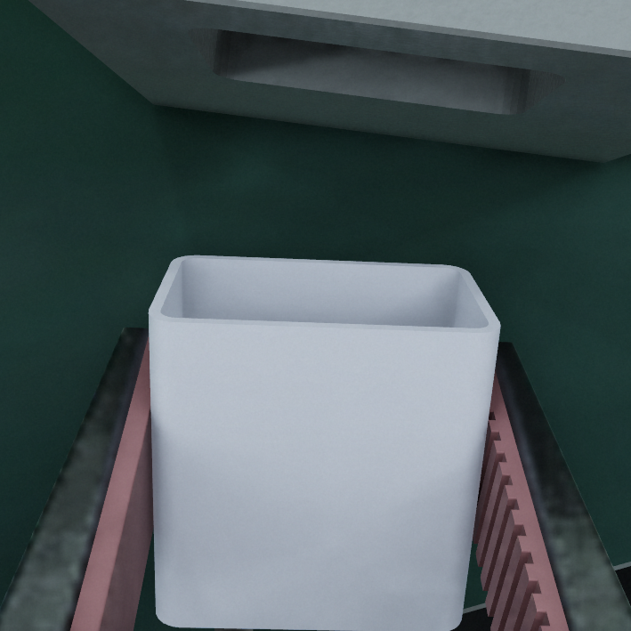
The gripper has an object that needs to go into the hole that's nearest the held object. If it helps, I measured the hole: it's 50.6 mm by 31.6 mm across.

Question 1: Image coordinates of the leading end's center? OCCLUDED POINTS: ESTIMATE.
(323, 290)
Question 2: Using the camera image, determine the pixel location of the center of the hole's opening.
(371, 76)
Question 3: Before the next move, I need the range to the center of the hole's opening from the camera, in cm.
12.5 cm
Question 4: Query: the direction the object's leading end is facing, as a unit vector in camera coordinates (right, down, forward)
[0.05, -0.94, -0.34]
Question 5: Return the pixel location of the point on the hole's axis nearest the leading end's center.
(343, 292)
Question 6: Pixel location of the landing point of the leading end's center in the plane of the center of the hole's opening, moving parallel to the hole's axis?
(352, 73)
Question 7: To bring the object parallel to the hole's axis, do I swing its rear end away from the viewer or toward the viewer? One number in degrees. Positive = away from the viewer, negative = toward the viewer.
-17
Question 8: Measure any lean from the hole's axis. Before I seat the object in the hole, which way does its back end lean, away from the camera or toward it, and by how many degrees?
Away from the camera, by 17 degrees.
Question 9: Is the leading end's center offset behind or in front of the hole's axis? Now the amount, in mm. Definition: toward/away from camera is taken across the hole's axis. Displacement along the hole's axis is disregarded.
in front, 0.4 mm
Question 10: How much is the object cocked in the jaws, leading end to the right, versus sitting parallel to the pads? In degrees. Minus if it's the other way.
0
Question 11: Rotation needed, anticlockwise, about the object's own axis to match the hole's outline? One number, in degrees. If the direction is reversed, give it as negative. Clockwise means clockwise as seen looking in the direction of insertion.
+4
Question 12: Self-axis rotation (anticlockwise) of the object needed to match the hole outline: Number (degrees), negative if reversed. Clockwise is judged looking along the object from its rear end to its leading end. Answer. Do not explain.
+4
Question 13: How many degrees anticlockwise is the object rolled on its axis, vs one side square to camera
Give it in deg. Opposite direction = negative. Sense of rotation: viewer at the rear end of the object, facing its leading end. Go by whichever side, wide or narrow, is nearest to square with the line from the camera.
-3
